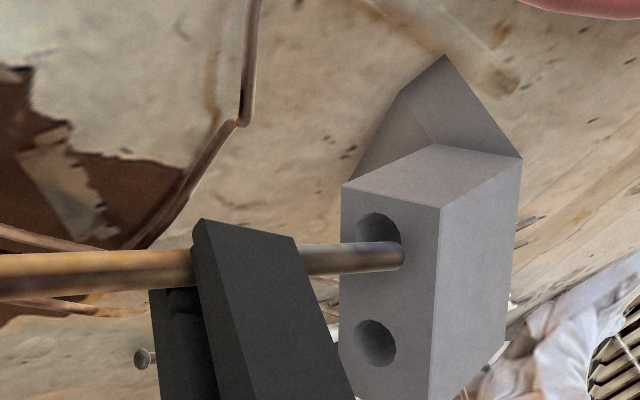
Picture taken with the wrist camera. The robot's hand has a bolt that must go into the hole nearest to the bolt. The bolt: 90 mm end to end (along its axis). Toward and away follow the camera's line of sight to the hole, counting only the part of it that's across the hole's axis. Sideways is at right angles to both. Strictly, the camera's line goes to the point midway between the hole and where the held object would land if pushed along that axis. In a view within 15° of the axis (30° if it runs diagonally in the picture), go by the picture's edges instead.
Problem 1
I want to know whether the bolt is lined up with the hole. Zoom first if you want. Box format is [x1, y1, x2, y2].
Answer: [300, 170, 490, 360]
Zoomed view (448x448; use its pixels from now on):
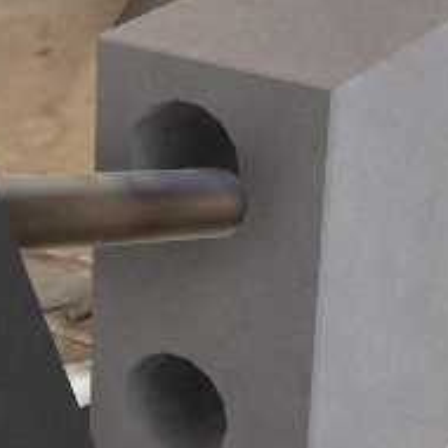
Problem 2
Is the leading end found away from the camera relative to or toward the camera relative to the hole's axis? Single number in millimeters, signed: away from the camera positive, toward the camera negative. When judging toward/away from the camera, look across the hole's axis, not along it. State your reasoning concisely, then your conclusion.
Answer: Leading end at x=227, y=202, hole at x=183, y=161
Gap along the axis ≈ 1.3 mm
Pushed straight in, it lands at x=235, y=196
Its miss has a component of 25.4 px toward the camera
Scale that way ≈ 9.61 px/mm
Offset = 25.4 / 9.61 = 2.6 mm
Answer: -2.6
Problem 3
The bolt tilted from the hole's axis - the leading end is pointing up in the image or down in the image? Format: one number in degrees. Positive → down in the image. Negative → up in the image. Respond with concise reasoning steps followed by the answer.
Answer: Leading end at x=227, y=202
20 mm back along its center line: x=60, y=211
If it were straight, that would be at x=93, y=288
The difference has a component of 83.0 px up in the image
At about 13.54 px/mm, that's 83.0 / 13.54 = 6.1 mm
Its tail end leans asin(6.1 / 20) = 18° that way, so its leading end points down in the image
Answer: +18
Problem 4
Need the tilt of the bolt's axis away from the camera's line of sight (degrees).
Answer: 38
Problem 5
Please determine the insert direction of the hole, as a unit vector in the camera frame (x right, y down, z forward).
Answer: [0.58, -0.26, 0.77]
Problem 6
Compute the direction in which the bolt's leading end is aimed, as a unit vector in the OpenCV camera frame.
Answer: [0.70, 0.02, 0.72]
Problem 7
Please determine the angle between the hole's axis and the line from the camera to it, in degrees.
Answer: 37
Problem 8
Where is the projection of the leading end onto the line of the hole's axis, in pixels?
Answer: x=175, y=166
